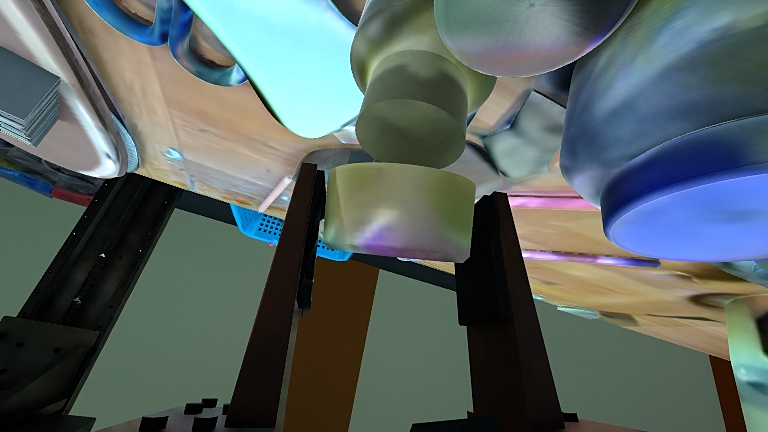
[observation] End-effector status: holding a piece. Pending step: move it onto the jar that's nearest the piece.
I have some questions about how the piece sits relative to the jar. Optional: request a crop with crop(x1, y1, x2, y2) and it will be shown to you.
crop(260, 80, 490, 310)
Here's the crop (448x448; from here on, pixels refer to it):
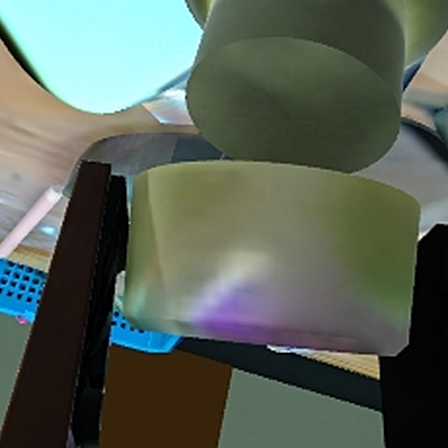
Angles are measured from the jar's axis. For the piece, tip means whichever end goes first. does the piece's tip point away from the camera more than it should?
no
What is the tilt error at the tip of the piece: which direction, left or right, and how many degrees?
Left, 5°
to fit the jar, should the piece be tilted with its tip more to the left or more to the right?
right
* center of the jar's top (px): (291, 119)
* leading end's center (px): (274, 203)
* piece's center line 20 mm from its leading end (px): (262, 323)
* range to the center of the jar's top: 11.0 cm
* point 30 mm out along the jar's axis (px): (263, 270)
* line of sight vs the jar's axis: 52°
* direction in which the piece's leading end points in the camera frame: [0.10, -0.99, 0.10]
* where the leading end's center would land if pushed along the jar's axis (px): (290, 118)
